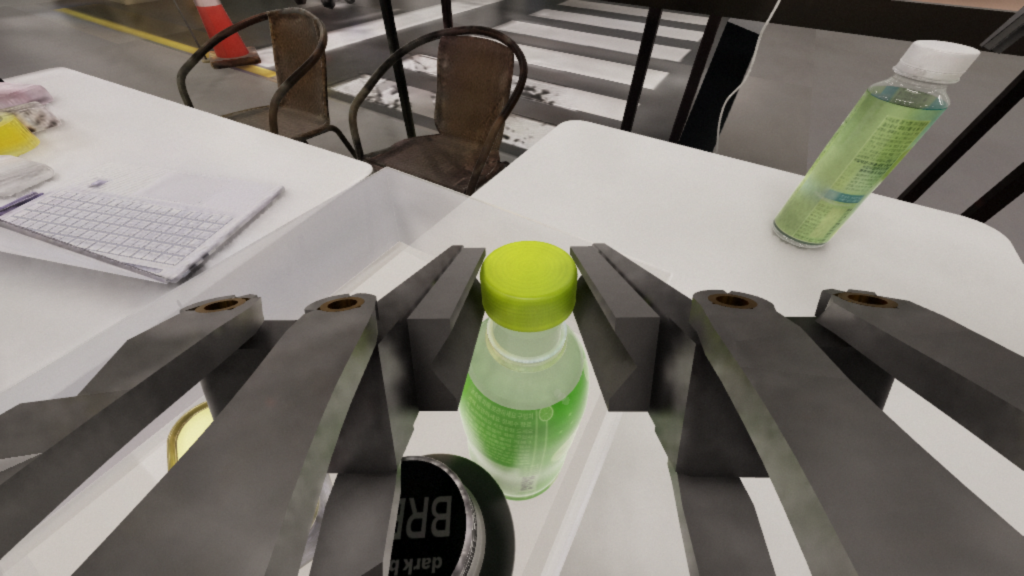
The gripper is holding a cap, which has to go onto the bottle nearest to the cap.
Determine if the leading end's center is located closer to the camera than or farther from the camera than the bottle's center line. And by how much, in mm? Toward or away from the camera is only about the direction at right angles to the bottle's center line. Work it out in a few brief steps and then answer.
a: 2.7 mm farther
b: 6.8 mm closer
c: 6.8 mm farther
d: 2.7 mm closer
Leading end at (528, 297), bottle at (528, 308)
Gap along the axis ≈ 9.4 mm
Pushed straight on, it lands at (527, 314)
Its miss has a component of 6.0 px closer to the camera
Scale that way ≈ 2.24 px/mm
Offset = 6.0 / 2.24 = 2.7 mm
So: d

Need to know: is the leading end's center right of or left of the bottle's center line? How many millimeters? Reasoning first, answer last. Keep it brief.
Leading end at (528, 297), bottle at (528, 308)
Gap along the axis ≈ 9.4 mm
Pushed straight on, it lands at (527, 314)
Its miss has a component of 0.8 px left
Scale that way ≈ 2.85 px/mm
Offset = 0.8 / 2.85 = 0.3 mm
So: 0.3 mm left

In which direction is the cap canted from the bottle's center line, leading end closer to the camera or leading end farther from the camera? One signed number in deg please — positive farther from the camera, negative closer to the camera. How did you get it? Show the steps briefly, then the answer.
Leading end at (528, 297)
10 mm back along its center line: (528, 273)
If it were straight, that would be at (530, 275)
The difference has a component of 2.3 px farther from the camera
At about 2.32 px/mm, that's 2.3 / 2.32 = 1.0 mm
Its upper end leans asin(1.0 / 10) = 6° that way, so its leading end points closer to the camera
So: -6

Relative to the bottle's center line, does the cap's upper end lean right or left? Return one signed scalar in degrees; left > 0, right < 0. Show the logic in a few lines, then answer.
Leading end at (528, 297)
10 mm back along its center line: (528, 273)
If it were straight, that would be at (530, 275)
The difference has a component of 2.1 px left
At about 3.25 px/mm, that's 2.1 / 3.25 = 0.6 mm
Its upper end leans asin(0.6 / 10) = 3° that way, so its leading end points right
So: 3
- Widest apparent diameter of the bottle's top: 73 px
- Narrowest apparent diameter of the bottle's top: 56 px
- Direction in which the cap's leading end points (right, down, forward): [0.04, 0.74, 0.67]
